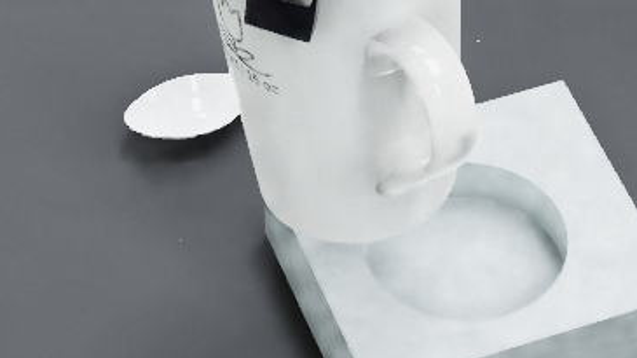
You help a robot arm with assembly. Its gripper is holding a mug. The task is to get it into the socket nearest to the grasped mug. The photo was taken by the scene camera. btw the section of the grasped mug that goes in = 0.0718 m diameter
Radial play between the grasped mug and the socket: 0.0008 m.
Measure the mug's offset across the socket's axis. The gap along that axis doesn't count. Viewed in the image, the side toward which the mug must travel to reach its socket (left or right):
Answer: Right
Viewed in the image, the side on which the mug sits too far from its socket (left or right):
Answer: Left
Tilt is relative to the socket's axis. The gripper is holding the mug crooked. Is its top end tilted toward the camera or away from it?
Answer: away
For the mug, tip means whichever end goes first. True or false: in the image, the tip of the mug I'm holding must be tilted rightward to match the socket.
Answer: False
